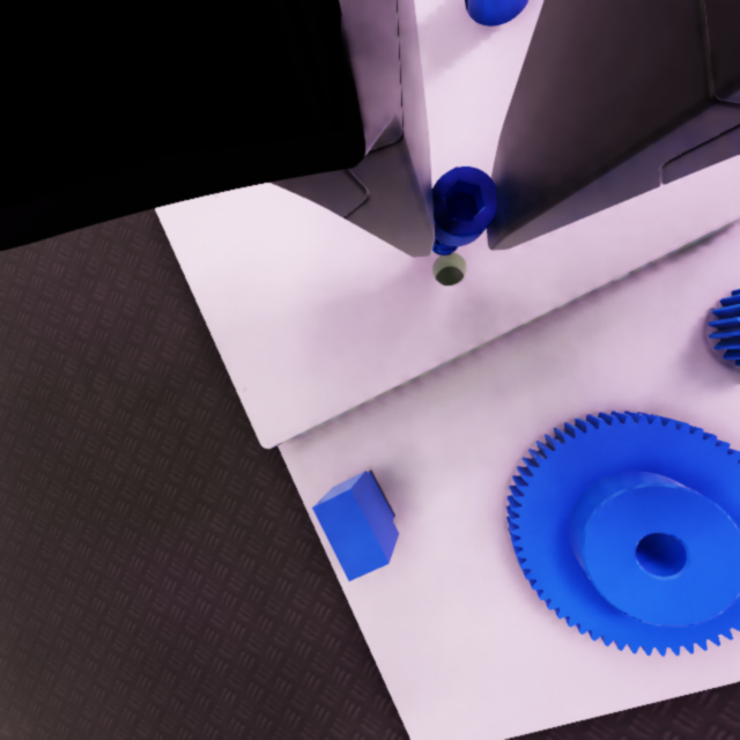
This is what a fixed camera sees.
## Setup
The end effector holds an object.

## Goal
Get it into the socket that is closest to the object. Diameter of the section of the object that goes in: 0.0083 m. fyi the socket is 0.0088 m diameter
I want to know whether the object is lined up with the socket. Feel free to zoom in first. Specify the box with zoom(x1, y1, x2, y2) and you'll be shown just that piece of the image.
zoom(340, 140, 510, 310)
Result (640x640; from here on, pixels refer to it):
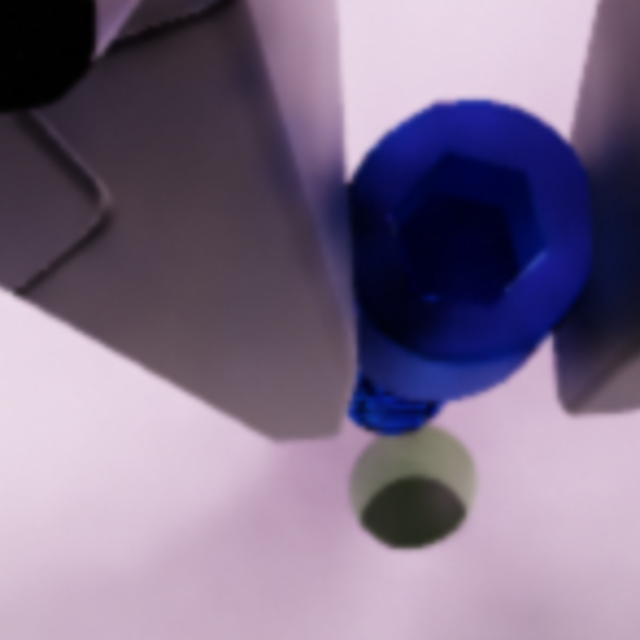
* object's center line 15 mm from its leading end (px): [429, 308]
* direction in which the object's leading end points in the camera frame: [0.06, -0.09, 0.99]
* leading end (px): [392, 376]
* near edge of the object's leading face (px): [394, 438]

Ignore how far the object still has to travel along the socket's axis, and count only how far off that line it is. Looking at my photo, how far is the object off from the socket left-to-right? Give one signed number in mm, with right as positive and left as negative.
-1.1 mm

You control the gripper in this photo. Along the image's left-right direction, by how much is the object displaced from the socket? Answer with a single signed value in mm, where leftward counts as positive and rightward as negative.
+1.1 mm
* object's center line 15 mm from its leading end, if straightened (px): [387, 291]

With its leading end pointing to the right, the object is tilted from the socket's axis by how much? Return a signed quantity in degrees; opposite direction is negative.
-9.1
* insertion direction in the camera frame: [0.22, -0.01, 0.97]

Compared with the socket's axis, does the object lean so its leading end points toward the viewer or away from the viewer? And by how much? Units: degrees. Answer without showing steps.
away, 5.0 degrees

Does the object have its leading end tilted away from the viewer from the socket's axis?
yes

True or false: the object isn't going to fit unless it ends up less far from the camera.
True
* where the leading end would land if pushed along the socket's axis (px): [393, 396]
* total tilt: 10.4 degrees
